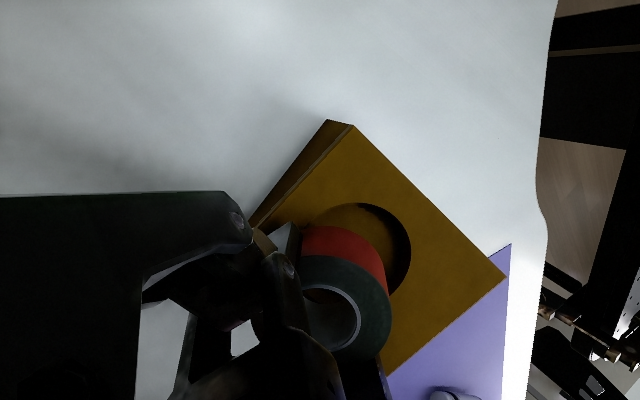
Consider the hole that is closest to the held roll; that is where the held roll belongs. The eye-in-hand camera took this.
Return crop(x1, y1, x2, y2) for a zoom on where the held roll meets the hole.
crop(180, 70, 510, 400)
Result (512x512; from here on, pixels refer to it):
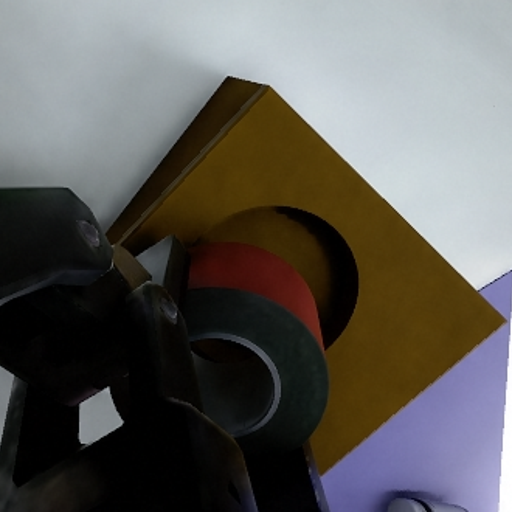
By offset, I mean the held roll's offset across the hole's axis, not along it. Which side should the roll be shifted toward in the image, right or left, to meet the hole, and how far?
Right, 13.5 mm
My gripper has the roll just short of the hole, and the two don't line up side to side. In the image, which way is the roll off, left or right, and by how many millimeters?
Left, 13.5 mm
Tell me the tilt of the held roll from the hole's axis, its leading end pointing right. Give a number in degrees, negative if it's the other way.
6
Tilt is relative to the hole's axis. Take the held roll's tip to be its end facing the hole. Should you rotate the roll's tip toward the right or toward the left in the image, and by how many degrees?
Toward the left, 6°
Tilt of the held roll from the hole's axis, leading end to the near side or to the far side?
Near side
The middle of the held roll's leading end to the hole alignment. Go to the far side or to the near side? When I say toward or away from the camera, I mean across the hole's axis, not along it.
Near side
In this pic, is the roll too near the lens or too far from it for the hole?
Too far
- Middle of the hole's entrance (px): (267, 293)
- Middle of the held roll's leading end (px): (224, 324)
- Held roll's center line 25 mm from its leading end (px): (217, 386)
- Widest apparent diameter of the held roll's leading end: 183 px
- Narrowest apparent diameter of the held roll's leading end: 157 px
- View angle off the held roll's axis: 34°
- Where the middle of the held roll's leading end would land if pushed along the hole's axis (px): (224, 314)
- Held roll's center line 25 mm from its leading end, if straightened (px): (227, 380)
